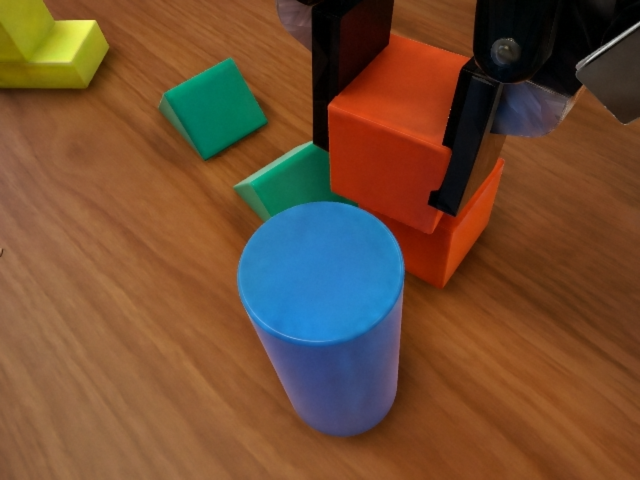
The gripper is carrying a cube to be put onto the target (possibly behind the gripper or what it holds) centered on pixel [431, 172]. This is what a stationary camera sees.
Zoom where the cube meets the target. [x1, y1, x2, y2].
[220, 10, 550, 340]
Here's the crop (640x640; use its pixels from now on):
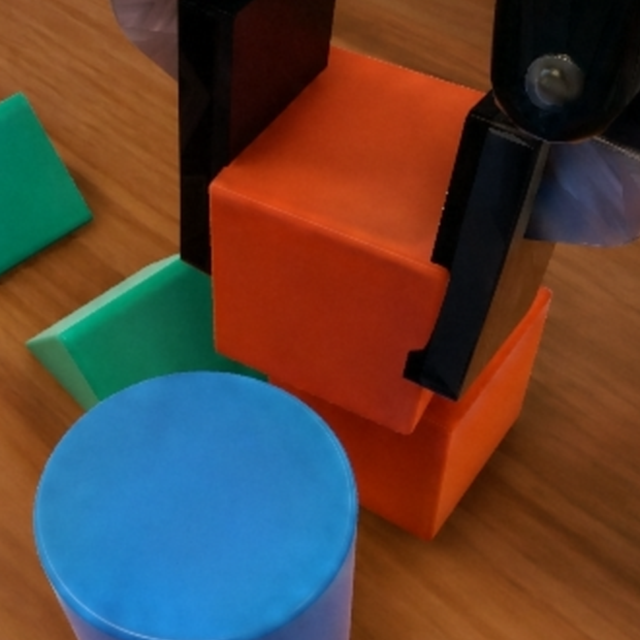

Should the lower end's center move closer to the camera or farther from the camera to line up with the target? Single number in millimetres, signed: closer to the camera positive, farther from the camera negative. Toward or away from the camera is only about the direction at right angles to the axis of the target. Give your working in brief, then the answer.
Lower end at (357, 319), target at (409, 314)
Gap along the axis ≈ 2.3 mm
Pushed straight on, it lands at (356, 330)
Its miss has a component of 18.7 px closer to the camera
Scale that way ≈ 5.46 px/mm
Offset = 18.7 / 5.46 = 3.4 mm
=> -3.4

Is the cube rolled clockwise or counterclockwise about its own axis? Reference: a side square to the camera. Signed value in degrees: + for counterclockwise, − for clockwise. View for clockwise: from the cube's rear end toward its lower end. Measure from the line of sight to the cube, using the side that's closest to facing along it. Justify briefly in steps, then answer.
Across its lower end, its midline runs from (265, 281) to (455, 359)
Square to the camera, that would run from (253, 306) to (463, 332)
So it's rolled about 19° clockwise
=> -19

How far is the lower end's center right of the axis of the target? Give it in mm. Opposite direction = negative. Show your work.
Lower end at (357, 319), target at (409, 314)
Gap along the axis ≈ 2.3 mm
Pushed straight on, it lands at (356, 330)
Its miss has a component of 51.5 px left
Scale that way ≈ 7.27 px/mm
Offset = 51.5 / 7.27 = 7.1 mm
=> -7.1

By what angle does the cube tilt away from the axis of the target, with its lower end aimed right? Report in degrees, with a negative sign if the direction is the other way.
-4

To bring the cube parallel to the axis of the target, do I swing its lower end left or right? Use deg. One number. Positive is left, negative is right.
-4

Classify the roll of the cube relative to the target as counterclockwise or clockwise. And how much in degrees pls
6 degrees counterclockwise

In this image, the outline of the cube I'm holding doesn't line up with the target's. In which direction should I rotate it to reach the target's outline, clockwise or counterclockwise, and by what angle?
Clockwise, 6°.

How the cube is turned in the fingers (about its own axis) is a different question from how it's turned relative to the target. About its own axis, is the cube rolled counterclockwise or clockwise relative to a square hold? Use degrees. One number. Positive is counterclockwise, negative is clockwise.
5
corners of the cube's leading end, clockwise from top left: (313, 216), (497, 285), (408, 440), (212, 353)
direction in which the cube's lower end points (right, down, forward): [0.04, 0.55, 0.84]
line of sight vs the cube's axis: 41 degrees
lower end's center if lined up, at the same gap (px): (410, 303)
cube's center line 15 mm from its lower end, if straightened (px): (361, 239)
